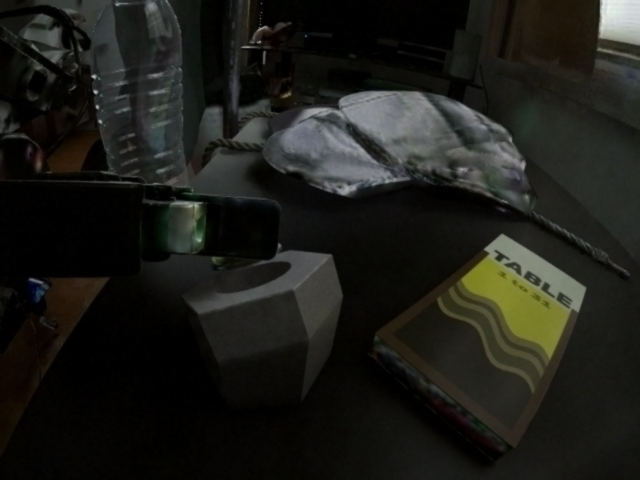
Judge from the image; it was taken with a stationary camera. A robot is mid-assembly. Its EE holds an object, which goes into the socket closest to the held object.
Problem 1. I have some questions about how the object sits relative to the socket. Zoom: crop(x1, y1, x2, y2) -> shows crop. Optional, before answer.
crop(190, 180, 350, 340)
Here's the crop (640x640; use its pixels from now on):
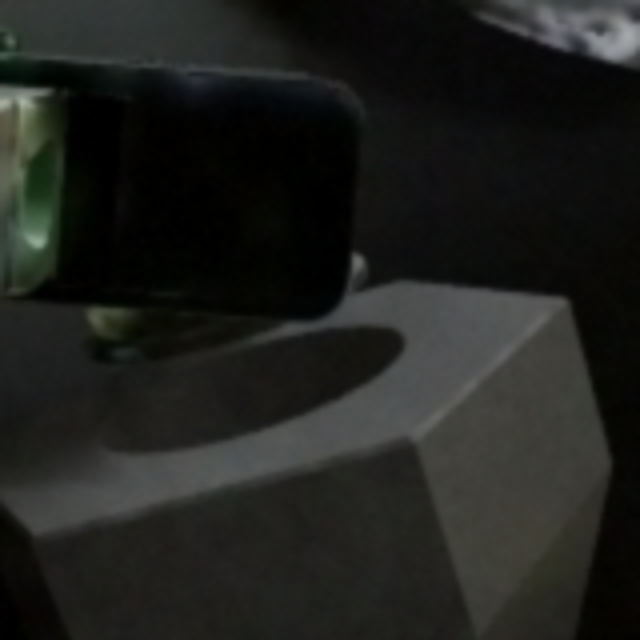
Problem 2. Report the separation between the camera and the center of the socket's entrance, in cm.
14.3 cm
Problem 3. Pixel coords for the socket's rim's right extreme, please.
(402, 334)
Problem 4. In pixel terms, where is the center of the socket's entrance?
(249, 385)
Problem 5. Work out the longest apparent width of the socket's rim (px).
324 px
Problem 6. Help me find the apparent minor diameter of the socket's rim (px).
83 px
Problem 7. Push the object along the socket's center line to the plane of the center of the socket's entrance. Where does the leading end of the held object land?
(248, 378)
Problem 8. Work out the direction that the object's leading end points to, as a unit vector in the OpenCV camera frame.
[0.23, 0.95, 0.20]
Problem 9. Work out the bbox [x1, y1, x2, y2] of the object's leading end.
[87, 269, 370, 369]
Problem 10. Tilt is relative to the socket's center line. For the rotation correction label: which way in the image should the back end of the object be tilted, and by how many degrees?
Left, 2°
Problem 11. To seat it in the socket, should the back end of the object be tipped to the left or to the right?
left
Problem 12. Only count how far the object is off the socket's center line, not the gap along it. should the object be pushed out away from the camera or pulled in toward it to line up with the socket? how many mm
pulled in toward the camera, 3 mm
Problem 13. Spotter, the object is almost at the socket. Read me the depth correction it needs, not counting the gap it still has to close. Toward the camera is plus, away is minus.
+3 mm
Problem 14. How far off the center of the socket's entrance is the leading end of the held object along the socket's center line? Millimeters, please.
7 mm
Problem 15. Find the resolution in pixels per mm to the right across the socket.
9.2
